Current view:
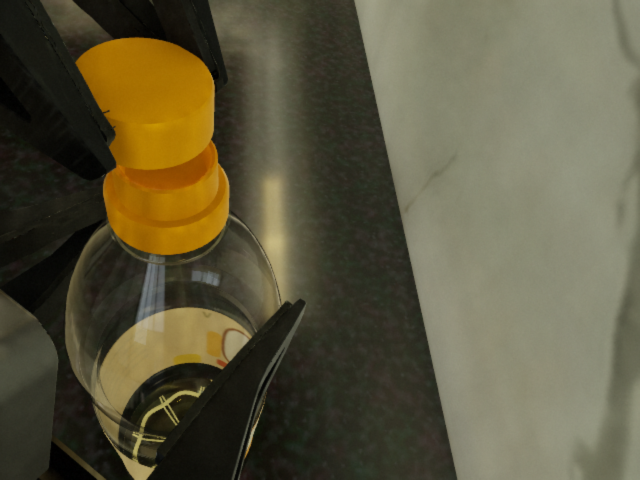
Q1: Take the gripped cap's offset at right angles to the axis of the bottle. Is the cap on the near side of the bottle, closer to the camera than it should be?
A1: No
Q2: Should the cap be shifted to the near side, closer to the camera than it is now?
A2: Yes
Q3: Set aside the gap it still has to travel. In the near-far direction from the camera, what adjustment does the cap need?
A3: Move it nearer the camera.
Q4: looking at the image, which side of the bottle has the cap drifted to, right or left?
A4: left
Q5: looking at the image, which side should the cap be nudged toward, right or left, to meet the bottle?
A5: right
